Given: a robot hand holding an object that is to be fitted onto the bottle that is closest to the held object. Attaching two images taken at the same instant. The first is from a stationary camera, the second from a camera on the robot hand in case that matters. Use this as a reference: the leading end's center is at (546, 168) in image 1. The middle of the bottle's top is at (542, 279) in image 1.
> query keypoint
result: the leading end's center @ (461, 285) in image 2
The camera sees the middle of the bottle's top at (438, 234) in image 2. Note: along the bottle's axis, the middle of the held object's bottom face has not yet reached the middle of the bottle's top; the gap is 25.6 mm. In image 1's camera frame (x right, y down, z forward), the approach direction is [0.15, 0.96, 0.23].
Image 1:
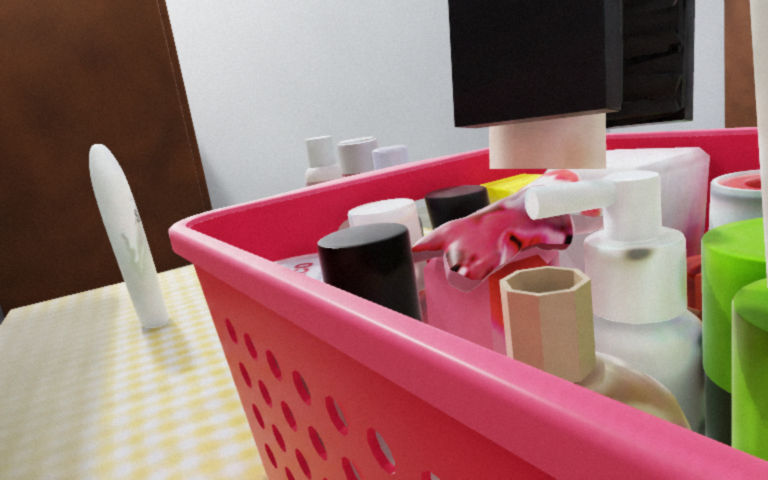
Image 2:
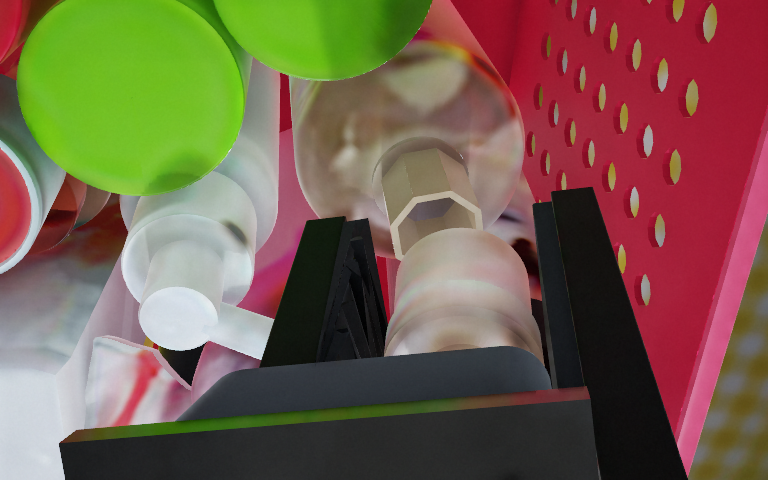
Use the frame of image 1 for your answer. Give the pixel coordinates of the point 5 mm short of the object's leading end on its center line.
(547, 144)

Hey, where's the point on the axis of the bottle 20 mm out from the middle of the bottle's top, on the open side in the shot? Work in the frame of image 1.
(535, 193)

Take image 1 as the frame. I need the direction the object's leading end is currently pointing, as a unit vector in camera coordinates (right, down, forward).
[0.00, 0.99, 0.12]

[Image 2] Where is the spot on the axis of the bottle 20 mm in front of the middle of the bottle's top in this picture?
(453, 286)

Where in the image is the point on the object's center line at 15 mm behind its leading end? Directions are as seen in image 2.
(459, 334)

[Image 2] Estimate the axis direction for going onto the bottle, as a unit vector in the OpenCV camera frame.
[-0.09, -0.49, 0.87]

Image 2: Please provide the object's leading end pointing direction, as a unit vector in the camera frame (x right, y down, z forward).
[0.10, -0.49, 0.86]

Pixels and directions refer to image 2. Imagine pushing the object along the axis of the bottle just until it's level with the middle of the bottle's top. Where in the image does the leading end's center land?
(440, 218)

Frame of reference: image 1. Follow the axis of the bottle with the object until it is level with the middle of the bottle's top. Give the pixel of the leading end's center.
(555, 283)

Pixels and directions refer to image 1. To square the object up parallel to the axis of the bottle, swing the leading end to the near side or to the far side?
far side

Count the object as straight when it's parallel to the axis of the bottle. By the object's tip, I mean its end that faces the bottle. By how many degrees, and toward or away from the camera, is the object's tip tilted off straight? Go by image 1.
9 degrees, toward the camera.

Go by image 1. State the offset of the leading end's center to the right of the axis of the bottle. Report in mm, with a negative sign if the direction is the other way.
3

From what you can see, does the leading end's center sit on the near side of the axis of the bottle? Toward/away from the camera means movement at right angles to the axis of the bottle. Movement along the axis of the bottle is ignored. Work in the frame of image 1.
yes

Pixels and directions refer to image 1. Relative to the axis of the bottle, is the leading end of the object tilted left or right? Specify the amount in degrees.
left, 6 deg

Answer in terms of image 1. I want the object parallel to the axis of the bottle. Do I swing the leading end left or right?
right
